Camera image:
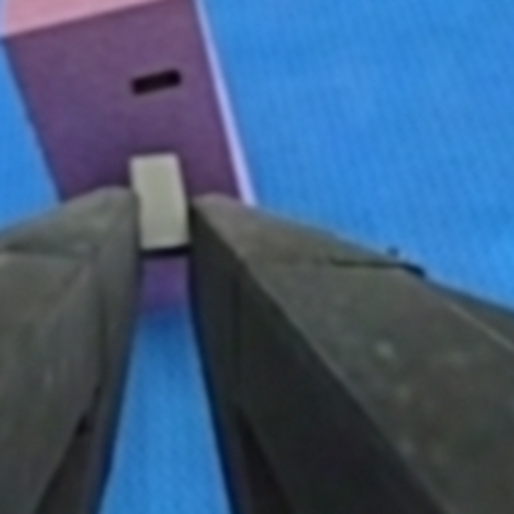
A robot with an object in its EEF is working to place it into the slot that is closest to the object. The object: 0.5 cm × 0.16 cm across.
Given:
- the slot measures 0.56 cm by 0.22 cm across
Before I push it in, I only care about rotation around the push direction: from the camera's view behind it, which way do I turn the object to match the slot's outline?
Counterclockwise
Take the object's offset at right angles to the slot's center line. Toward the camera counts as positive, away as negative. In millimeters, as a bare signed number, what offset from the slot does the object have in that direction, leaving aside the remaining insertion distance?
-4.5
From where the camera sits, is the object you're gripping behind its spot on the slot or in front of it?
Behind
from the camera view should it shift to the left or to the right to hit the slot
to the right
